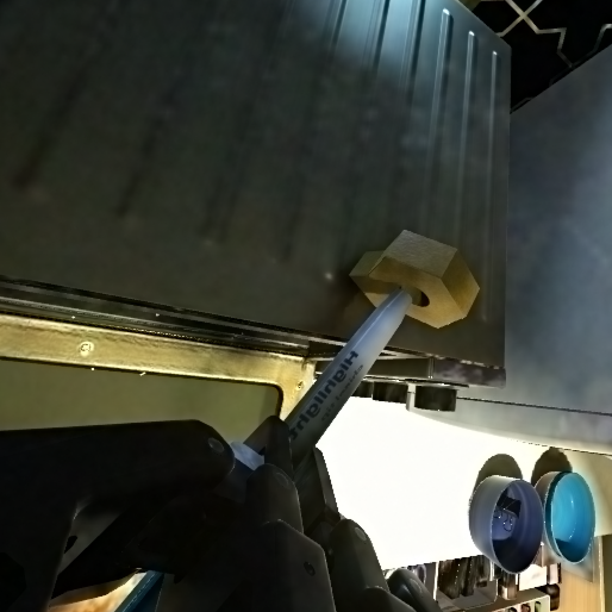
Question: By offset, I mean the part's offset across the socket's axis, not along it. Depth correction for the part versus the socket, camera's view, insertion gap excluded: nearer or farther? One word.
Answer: farther

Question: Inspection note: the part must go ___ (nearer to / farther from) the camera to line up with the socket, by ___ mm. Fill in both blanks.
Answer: Farther from, 2.8 mm

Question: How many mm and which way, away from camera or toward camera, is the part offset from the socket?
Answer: 2.8 mm toward the camera.

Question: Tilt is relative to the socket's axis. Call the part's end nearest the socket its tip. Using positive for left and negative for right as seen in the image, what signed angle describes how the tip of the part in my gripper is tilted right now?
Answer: -5.1°

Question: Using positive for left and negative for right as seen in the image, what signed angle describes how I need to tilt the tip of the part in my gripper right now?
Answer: 5.1°

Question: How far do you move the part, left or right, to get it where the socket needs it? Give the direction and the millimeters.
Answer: 4.0 mm right

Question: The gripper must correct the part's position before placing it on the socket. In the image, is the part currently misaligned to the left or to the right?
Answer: To the left

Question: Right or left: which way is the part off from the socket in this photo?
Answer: It's off to the left.
